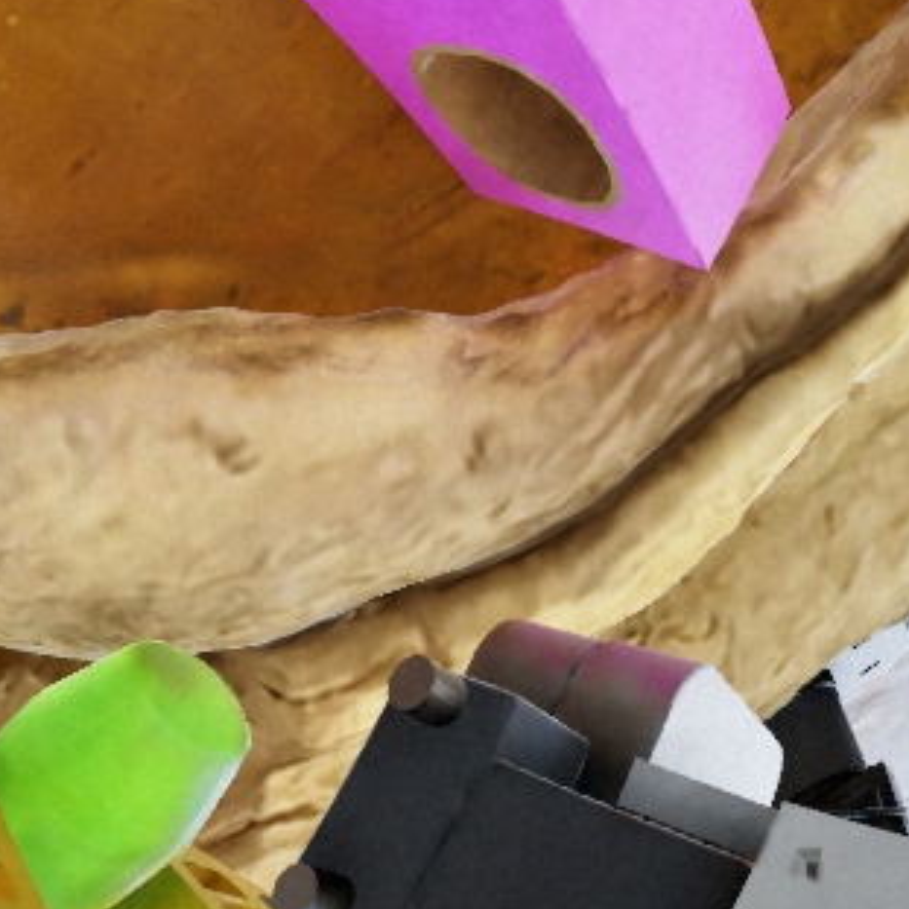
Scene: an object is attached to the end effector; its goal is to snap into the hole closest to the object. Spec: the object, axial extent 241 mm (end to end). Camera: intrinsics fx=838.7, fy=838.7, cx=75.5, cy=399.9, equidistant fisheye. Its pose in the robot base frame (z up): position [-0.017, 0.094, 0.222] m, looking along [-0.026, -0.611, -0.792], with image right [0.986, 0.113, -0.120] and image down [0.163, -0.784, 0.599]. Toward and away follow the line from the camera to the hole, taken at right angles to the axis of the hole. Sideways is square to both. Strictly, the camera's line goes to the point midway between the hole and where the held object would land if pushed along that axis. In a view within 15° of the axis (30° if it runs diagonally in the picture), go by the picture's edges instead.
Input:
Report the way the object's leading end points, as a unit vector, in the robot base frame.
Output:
[0.47, 0.83, -0.30]

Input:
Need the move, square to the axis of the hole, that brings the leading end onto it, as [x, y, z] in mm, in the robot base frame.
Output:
[-6.8, -6.7, -19.7]

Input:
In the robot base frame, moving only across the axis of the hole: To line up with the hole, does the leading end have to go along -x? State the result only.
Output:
yes

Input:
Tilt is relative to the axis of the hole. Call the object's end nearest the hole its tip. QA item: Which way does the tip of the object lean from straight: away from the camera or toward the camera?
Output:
The tip leans 7° toward the camera.

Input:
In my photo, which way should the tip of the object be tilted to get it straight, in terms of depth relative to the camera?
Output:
Away from the camera

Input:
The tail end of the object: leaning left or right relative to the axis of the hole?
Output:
left

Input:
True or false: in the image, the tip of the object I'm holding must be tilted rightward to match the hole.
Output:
False

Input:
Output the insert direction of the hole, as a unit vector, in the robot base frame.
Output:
[0.46, 0.78, -0.42]

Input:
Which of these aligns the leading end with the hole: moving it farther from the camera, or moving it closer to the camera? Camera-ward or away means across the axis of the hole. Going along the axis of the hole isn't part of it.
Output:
farther

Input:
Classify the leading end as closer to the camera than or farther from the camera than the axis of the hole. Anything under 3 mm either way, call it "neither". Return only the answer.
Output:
closer

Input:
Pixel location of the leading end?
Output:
(198, 692)

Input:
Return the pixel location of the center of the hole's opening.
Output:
(515, 129)

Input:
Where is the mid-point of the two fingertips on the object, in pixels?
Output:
(21, 786)

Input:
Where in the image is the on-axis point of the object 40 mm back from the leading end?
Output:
(44, 829)

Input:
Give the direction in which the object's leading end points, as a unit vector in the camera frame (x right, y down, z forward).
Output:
[0.60, -0.75, -0.28]

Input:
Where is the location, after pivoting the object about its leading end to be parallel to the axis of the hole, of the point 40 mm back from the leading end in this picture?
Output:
(45, 852)

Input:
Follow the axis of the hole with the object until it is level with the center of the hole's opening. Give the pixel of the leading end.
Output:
(607, 144)

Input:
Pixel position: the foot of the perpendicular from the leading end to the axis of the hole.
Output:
(153, 612)
